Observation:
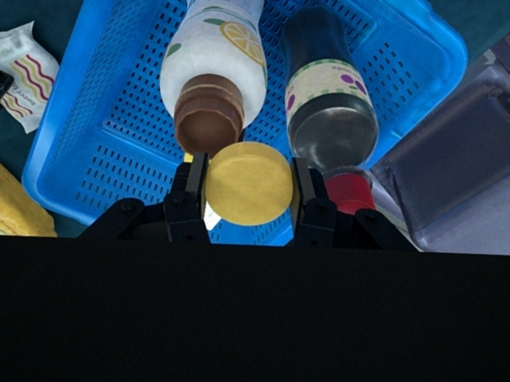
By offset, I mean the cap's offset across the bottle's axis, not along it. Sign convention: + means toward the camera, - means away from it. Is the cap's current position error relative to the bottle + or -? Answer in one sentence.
The error is +.
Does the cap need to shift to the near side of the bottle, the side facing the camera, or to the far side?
far
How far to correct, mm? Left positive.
22.9 mm
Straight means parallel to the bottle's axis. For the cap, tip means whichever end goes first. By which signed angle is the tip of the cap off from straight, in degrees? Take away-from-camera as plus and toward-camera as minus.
+7°
